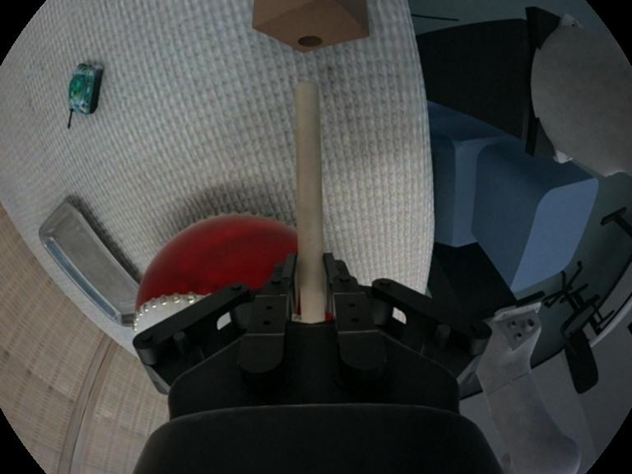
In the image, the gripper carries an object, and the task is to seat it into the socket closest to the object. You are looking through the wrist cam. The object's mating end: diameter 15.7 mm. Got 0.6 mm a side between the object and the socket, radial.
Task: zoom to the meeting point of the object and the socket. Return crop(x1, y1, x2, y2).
crop(230, 0, 410, 180)
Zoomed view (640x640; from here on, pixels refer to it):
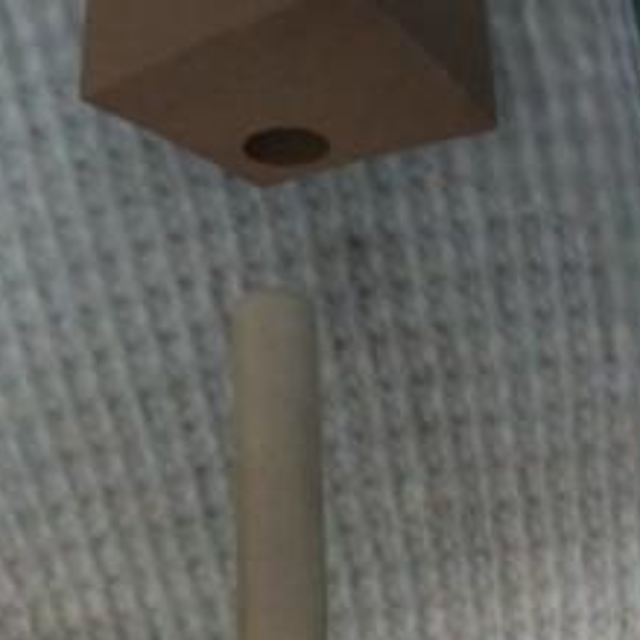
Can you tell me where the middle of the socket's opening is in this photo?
[286, 147]
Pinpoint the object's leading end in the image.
[273, 302]
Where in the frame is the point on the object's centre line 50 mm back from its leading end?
[280, 558]
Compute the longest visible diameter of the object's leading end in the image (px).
82 px
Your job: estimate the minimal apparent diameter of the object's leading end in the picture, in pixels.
36 px
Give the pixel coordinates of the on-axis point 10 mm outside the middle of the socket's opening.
[287, 190]
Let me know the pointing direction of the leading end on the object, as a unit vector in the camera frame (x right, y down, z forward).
[-0.03, -0.99, -0.12]
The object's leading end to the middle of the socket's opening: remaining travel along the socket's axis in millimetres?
34.6 mm
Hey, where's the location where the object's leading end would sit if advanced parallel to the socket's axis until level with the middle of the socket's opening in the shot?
[271, 145]
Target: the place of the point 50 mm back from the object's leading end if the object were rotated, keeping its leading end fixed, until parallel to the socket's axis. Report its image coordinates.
[278, 564]
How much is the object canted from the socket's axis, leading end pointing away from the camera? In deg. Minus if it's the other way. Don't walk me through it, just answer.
9
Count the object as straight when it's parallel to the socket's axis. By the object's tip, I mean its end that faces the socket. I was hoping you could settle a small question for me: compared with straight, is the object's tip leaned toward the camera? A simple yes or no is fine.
No
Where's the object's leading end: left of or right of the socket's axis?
left
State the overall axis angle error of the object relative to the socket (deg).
9°
